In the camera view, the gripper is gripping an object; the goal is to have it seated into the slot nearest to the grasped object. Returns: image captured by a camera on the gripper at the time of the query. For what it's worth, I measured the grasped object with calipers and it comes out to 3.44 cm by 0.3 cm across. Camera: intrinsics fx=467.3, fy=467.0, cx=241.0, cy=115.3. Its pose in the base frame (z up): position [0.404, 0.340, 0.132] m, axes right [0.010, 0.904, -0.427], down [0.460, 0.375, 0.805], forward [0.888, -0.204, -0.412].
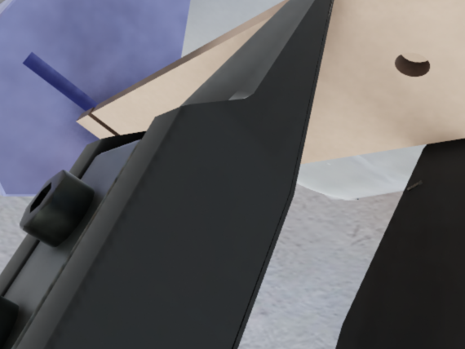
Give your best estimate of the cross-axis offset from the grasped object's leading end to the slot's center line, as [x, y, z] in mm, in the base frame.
[-14.9, -13.4, -6.6]
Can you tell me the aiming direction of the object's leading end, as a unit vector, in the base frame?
[0.76, -0.64, 0.10]
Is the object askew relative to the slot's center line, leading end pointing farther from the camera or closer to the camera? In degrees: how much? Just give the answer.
3 degrees farther
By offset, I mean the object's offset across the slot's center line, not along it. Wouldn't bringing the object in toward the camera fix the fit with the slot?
Yes
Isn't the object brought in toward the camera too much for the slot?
No
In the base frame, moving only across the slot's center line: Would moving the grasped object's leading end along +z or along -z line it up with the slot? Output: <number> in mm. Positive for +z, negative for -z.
-7
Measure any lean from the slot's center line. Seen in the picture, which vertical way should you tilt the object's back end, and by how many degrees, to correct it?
Down, 9°
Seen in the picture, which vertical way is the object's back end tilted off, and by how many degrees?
Up, 9°
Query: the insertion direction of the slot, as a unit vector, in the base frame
[0.67, -0.74, 0.00]
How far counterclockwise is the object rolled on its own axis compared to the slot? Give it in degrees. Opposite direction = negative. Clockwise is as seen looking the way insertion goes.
-3
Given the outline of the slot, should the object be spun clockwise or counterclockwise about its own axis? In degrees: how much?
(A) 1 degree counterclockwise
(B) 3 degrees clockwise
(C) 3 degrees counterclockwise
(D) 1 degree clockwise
C
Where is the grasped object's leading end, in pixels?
(124, 151)
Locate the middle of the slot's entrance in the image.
(77, 96)
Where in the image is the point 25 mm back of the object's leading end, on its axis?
(163, 138)
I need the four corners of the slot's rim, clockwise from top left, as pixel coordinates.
(31, 51), (124, 124), (117, 135), (22, 63)
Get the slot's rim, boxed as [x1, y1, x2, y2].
[22, 51, 124, 135]
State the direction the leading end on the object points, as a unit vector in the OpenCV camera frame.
[-0.61, 0.19, 0.77]
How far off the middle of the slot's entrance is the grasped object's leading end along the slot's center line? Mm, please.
6 mm
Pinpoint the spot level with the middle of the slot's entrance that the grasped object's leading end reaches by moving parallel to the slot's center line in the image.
(115, 150)
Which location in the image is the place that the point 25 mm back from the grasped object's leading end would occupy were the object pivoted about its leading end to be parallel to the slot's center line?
(168, 153)
